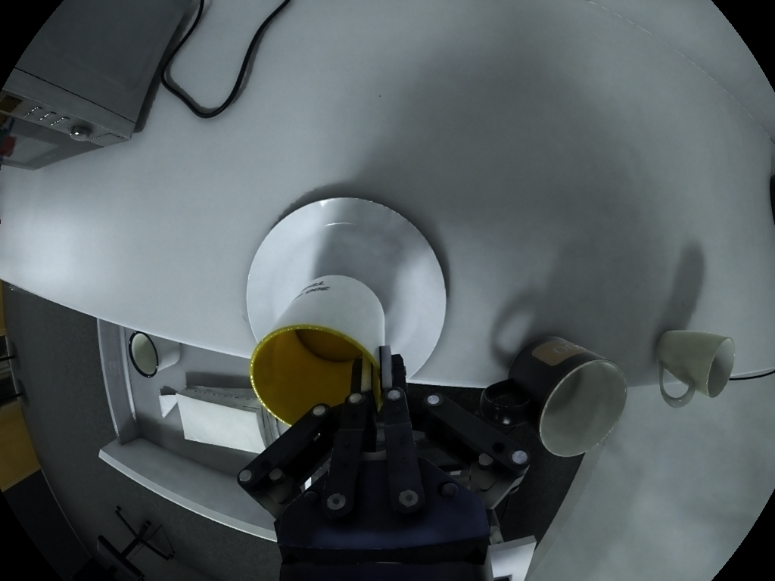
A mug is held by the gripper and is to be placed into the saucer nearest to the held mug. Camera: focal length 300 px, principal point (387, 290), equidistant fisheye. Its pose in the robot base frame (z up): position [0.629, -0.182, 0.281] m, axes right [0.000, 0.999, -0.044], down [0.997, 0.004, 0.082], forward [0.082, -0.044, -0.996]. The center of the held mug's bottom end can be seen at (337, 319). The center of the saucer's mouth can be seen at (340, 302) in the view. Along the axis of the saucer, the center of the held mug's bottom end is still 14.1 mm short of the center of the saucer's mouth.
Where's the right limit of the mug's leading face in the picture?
(384, 318)
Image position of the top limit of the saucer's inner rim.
(340, 200)
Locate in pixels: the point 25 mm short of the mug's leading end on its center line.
(333, 332)
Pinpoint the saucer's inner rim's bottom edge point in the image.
(343, 397)
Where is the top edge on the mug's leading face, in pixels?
(335, 274)
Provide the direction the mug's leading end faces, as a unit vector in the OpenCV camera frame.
[0.00, -0.34, 0.94]
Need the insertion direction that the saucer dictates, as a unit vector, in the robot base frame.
[0.00, 0.00, -1.00]
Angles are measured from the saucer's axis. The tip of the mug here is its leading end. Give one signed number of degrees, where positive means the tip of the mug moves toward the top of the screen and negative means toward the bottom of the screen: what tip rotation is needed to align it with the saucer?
-14.9
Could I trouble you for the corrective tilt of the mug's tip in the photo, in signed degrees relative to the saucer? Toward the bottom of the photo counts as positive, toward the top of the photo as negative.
+14.9°
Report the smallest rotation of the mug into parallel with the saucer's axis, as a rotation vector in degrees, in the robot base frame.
[3, -15, 0]
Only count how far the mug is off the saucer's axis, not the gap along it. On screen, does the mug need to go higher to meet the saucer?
Yes
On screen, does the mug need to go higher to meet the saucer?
Yes
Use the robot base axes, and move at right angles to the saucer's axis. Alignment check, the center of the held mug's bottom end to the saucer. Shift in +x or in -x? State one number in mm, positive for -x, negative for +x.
12.2
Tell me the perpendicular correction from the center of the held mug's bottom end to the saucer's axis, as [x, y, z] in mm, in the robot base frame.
[-12.2, -0.1, 0.0]
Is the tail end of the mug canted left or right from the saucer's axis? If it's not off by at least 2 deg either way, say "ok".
Right
